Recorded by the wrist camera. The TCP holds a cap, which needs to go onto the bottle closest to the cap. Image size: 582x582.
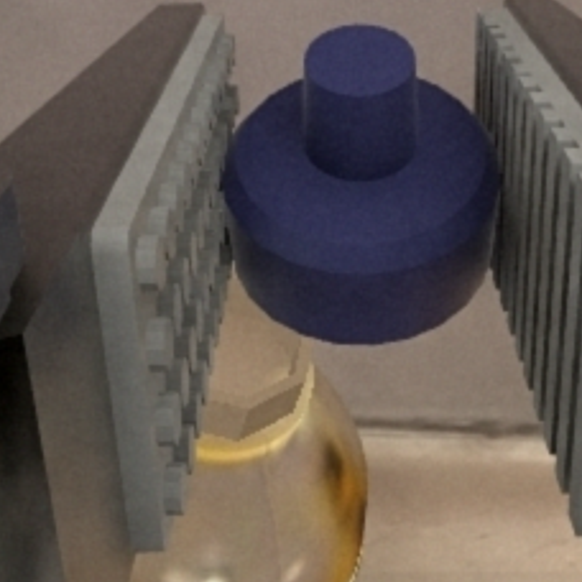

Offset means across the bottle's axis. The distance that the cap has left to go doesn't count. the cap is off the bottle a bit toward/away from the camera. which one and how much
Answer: toward, 1 mm
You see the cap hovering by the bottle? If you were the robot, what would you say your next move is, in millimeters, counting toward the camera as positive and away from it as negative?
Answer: -1 mm
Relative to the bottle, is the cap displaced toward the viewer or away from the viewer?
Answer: Toward the viewer
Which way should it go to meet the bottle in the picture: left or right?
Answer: Left
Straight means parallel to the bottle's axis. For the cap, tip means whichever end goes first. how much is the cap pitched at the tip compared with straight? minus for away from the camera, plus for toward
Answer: -4°
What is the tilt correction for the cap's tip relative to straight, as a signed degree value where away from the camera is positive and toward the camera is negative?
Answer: -4°
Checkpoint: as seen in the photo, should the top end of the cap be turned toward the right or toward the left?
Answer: right
